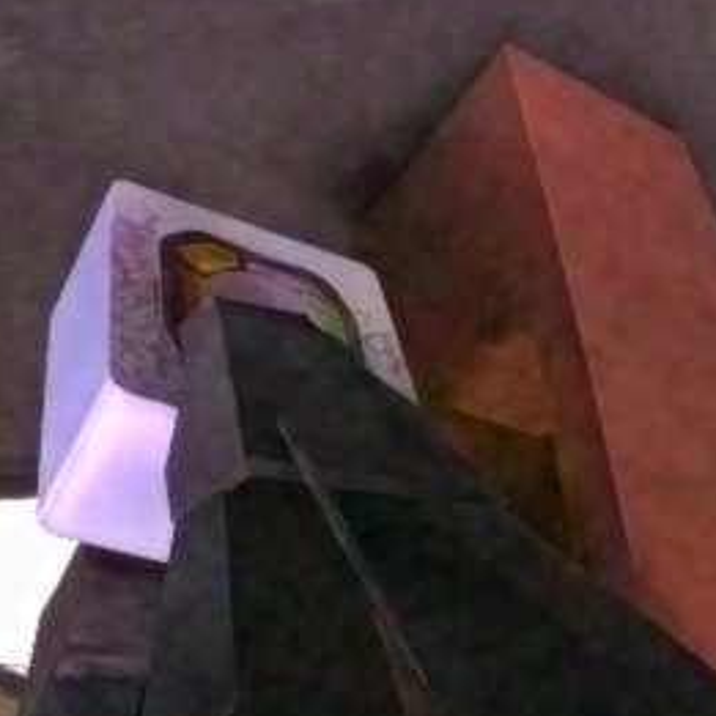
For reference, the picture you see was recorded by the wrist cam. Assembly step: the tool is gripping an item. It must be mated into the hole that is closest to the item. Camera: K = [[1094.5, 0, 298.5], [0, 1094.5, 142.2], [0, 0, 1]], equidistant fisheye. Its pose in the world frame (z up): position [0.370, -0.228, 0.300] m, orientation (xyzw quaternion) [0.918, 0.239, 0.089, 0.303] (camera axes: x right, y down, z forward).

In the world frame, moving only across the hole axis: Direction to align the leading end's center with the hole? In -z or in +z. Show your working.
Move down in the image ≈ 0.5 mm, along [0.00, -0.69, 0.72]
Move away from the camera ≈ -1.8 mm, along [0.00, -0.72, -0.69]
z: 0.5 × 0.72 + -1.8 × -0.69 = 1.6 mm
Final answer: +z
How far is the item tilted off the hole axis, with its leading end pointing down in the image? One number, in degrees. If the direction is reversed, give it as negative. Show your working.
Leading end at [361, 425]
30 mm back along its center line: [132, 358]
If it were straight, that would be at [136, 346]
The difference has a component of 13.1 px down in the image
At about 8.75 px/mm, that's 13.1 / 8.75 = 1.5 mm
Its rear end leans asin(1.5 / 30) = 3° that way, so its leading end points up in the image
Final answer: -3
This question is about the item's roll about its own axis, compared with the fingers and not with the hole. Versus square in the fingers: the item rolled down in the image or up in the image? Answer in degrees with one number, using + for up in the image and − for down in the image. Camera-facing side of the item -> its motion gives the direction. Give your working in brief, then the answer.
Across its leading end, its midline runs from [320, 483] to [405, 361]
Square in the fingers, that would run from [319, 477] to [407, 367]
So it's rolled about 6° up in the image
Final answer: 6
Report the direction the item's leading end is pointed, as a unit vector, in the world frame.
[1.00, 0.03, -0.04]
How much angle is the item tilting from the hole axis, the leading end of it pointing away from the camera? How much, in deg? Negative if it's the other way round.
0
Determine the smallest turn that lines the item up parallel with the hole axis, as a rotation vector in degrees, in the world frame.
[0, -2, -2]
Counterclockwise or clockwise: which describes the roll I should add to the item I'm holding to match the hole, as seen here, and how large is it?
Clockwise, 12°.
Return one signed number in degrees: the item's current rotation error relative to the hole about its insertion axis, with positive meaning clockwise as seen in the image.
-12
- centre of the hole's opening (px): [489, 470]
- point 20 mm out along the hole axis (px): [358, 428]
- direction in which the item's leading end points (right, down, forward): [0.88, 0.34, 0.32]
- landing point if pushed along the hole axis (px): [483, 464]
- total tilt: 3°
